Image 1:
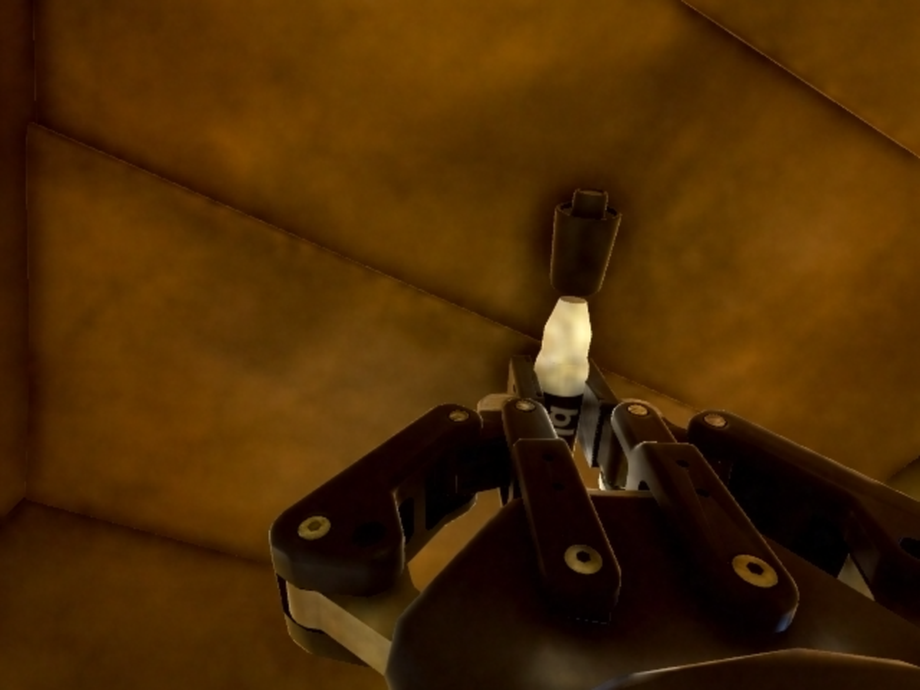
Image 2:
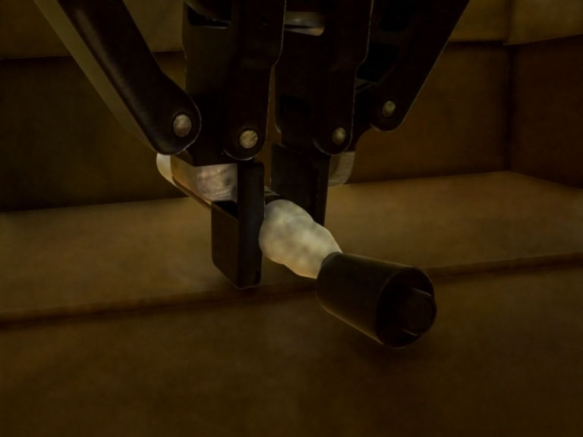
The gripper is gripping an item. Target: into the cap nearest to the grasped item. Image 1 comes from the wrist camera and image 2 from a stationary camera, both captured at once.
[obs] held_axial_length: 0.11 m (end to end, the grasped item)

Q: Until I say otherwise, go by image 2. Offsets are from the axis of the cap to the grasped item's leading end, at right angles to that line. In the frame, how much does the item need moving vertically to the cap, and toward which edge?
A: 3.3 mm, toward the bottom edge
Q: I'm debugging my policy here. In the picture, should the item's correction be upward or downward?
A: Downward
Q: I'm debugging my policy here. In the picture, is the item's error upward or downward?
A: Upward
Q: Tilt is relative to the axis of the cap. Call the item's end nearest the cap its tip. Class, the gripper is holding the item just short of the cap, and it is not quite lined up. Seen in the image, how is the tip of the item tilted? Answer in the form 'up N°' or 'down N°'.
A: down 11°
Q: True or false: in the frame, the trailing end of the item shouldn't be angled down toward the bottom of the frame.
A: False
